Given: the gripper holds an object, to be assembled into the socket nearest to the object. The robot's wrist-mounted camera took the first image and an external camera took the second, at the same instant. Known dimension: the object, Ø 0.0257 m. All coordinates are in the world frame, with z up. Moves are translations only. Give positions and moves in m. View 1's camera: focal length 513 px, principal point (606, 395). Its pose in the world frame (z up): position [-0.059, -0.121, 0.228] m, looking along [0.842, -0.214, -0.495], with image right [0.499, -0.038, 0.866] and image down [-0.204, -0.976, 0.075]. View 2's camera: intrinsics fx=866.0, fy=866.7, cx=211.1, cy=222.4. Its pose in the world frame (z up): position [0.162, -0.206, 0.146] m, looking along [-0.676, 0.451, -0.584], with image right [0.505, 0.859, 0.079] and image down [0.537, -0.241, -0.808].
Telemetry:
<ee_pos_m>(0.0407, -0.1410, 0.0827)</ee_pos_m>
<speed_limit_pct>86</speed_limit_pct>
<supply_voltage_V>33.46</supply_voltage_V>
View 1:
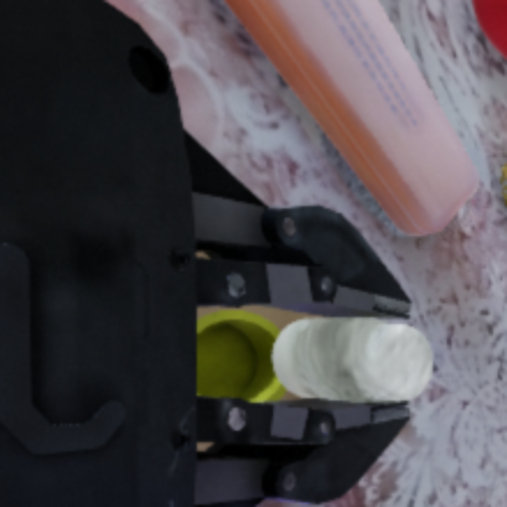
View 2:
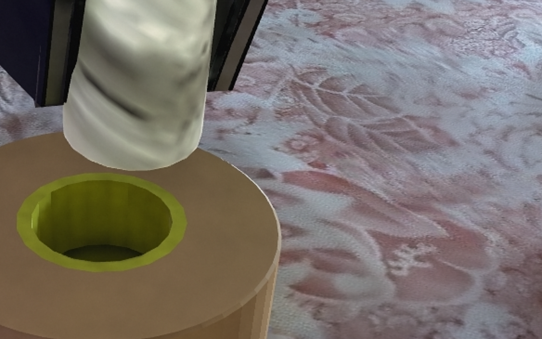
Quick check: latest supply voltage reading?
33.46 V

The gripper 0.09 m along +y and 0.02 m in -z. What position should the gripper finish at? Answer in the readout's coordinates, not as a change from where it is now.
(0.0407, -0.0510, 0.0627)

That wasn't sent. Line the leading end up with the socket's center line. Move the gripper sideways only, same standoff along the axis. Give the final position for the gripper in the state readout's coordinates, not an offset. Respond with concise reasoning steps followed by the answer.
Now at (0.0407, -0.1410, 0.0827)
Move by (-0.0098, -0.0015, 0.0000)
x: 0.0407 - 0.0098 = 0.0309
y: -0.1410 - 0.0015 = -0.1425
z: 0.0827 + 0.0000 = 0.0827
So: (0.0309, -0.1425, 0.0827)
